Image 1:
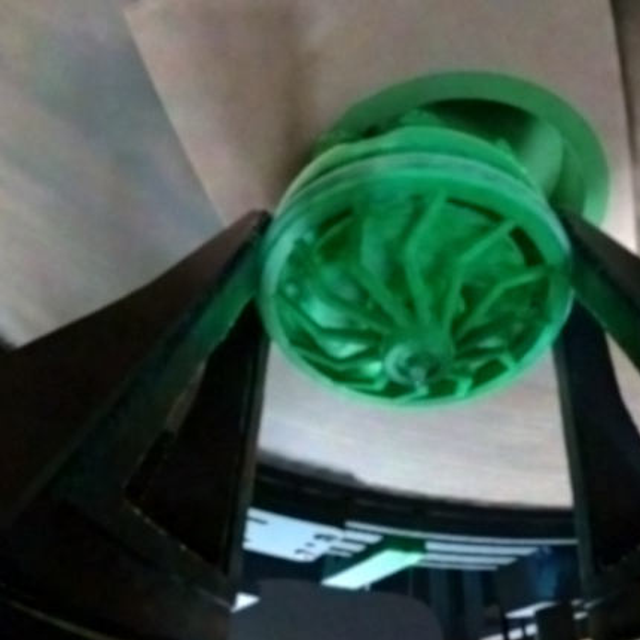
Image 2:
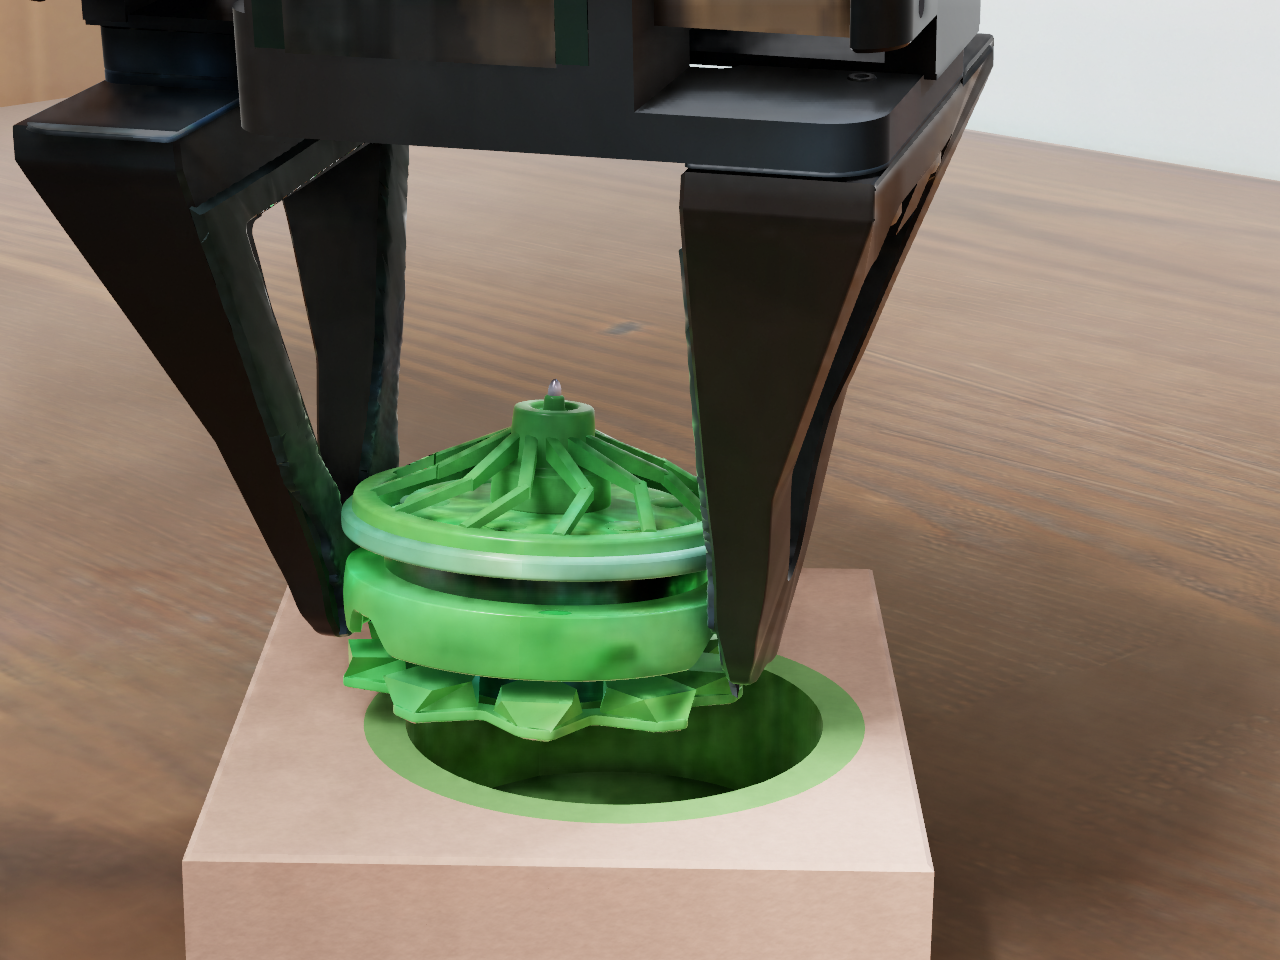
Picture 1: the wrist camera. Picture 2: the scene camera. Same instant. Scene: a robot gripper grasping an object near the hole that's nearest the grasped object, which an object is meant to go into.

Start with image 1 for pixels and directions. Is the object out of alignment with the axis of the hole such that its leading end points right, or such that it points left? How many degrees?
1° left
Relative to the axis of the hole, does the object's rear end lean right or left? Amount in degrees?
1° right
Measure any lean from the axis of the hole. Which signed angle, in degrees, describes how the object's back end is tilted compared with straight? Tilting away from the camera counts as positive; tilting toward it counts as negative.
-6°
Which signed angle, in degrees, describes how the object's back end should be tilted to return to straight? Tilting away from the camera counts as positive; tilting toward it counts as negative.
+6°
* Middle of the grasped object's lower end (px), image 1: (411, 230)
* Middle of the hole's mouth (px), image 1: (457, 216)
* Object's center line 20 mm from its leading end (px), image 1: (414, 296)
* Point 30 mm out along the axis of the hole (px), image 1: (475, 330)
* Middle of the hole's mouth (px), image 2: (613, 718)
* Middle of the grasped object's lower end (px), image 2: (543, 683)
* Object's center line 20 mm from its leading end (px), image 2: (549, 527)
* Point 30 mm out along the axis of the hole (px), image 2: (616, 489)
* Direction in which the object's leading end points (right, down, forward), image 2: [-0.04, 0.98, 0.21]
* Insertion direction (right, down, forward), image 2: [-0.01, 0.95, 0.30]
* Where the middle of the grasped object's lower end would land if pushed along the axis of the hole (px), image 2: (543, 710)
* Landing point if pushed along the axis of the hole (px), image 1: (411, 219)
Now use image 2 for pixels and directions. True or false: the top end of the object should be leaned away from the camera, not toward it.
False
